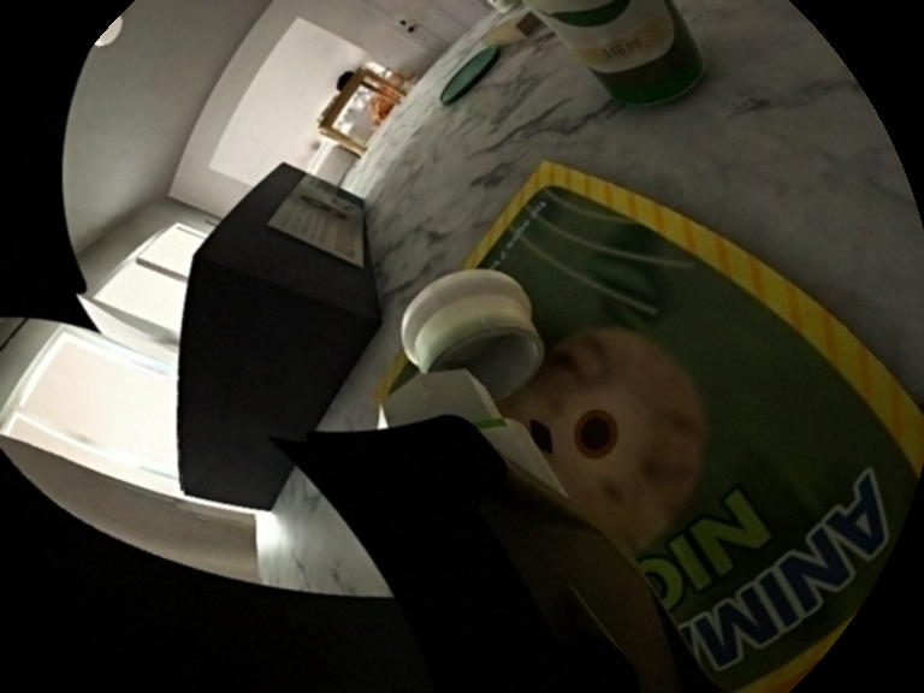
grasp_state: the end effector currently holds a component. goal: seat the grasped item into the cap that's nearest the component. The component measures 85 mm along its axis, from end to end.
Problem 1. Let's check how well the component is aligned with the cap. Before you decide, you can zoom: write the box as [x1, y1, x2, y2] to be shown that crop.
[200, 220, 590, 610]
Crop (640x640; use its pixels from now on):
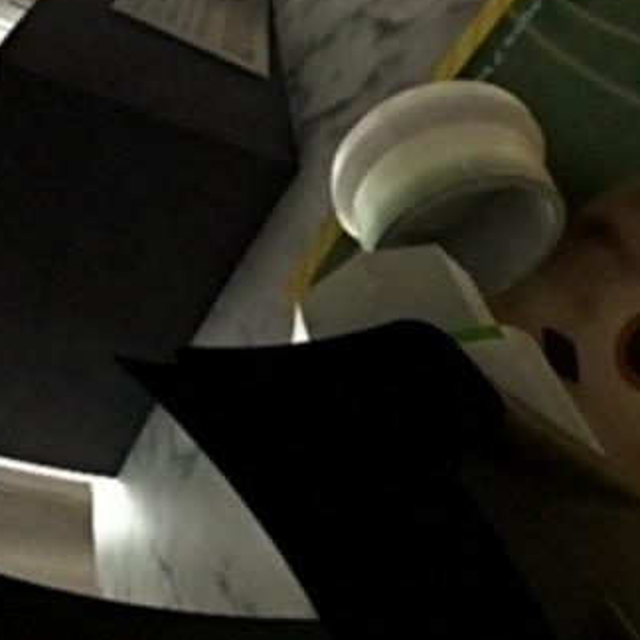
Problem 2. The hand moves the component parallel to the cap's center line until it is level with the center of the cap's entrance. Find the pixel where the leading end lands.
(369, 268)
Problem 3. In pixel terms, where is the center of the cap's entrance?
(471, 251)
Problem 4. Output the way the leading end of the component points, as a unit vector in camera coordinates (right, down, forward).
[-0.38, -0.65, 0.66]
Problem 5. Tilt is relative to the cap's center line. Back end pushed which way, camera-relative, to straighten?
Away from the camera.
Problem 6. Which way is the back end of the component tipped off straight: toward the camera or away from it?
The back end is tipped toward the camera.
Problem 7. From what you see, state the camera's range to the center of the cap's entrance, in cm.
7.5 cm
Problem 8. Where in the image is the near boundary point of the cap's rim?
(459, 192)
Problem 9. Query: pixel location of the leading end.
(381, 310)
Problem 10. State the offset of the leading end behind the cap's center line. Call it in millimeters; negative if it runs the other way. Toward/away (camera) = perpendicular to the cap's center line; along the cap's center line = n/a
-3.9
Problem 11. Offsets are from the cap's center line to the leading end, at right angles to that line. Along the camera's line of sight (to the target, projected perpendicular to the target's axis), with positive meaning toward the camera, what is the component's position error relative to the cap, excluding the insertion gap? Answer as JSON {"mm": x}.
{"mm": 3.9}
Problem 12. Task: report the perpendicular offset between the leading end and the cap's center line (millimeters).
14.3 mm
